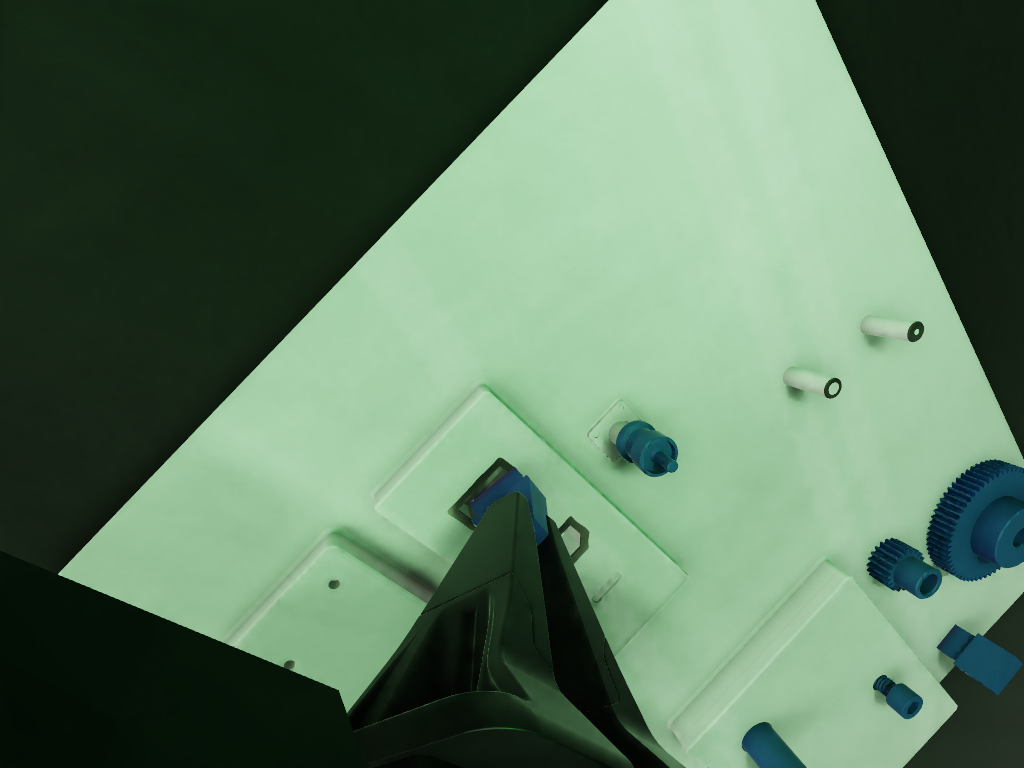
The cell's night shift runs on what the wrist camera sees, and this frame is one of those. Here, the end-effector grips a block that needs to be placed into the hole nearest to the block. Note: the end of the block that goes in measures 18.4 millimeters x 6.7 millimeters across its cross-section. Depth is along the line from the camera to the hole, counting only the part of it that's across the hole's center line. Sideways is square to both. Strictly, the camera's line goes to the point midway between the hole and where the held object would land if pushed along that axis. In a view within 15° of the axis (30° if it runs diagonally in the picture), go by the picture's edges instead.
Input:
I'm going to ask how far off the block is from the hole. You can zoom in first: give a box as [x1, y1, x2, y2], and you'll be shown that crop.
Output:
[410, 410, 550, 550]
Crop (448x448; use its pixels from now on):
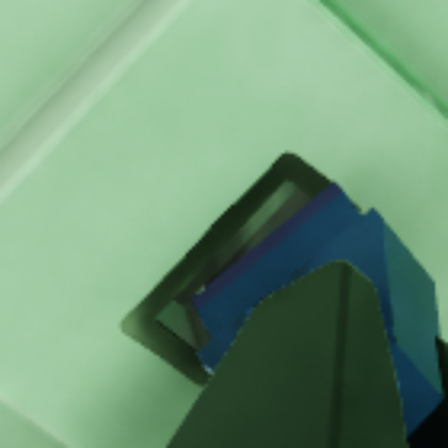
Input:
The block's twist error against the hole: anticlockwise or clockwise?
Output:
The twist error is clockwise.
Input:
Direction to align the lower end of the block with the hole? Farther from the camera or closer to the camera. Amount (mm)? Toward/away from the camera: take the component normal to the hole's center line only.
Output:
0 mm
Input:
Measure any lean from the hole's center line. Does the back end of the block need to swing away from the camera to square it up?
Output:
No
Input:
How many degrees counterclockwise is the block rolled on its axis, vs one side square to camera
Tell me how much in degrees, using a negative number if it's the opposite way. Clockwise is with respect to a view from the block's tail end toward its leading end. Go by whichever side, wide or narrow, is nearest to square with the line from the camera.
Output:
8.4
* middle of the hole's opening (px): (245, 269)
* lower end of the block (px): (281, 260)
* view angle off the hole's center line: 31.0 deg
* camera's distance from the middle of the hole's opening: 16.0 cm
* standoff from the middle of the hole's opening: 2 mm
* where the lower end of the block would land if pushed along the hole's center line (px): (276, 251)
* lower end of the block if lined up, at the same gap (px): (250, 278)
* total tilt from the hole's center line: 4.0 deg
